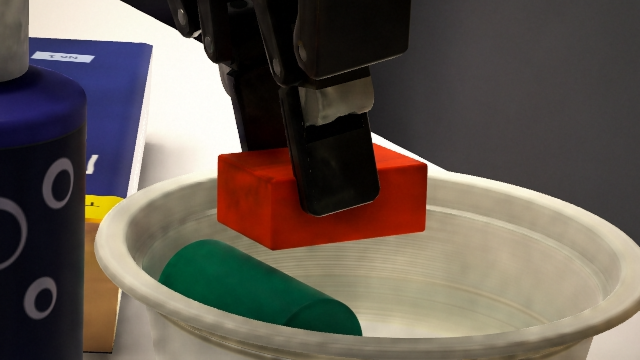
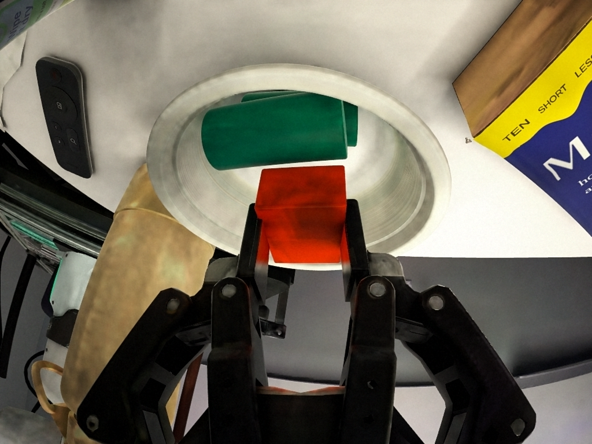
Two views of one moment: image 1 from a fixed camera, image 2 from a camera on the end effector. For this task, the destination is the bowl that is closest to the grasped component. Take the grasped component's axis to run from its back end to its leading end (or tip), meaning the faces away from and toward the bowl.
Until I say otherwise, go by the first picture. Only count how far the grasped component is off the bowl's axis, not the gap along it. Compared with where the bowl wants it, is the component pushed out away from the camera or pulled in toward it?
Pushed out
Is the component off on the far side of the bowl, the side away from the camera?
Yes
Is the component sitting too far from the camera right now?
Yes
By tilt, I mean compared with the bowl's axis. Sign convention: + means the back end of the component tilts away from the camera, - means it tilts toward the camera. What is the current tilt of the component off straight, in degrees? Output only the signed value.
+3
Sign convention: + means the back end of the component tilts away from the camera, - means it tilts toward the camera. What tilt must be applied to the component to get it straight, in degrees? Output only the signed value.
-3
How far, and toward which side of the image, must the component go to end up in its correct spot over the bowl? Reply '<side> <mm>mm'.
right 15.2mm
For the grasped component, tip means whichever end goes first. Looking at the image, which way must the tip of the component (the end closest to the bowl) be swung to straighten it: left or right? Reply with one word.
left
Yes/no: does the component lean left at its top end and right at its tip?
yes
